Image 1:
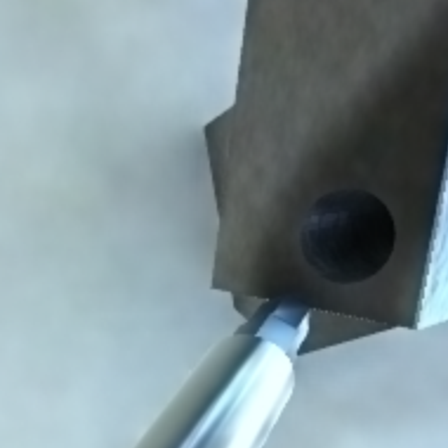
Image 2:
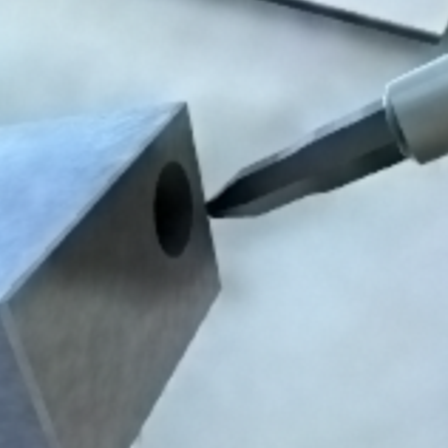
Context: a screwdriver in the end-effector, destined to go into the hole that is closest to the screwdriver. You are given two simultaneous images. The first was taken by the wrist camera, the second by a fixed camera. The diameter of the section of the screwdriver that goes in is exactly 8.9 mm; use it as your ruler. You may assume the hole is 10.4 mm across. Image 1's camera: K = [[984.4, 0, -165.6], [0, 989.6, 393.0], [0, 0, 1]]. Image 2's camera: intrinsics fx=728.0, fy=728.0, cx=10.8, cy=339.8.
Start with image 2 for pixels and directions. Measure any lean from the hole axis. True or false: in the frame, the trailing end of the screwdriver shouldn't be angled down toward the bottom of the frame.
False
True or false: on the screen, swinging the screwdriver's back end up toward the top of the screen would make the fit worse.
True
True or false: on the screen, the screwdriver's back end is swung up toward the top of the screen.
True
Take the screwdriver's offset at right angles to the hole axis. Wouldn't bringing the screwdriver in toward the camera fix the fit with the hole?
Yes
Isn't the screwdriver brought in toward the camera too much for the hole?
No
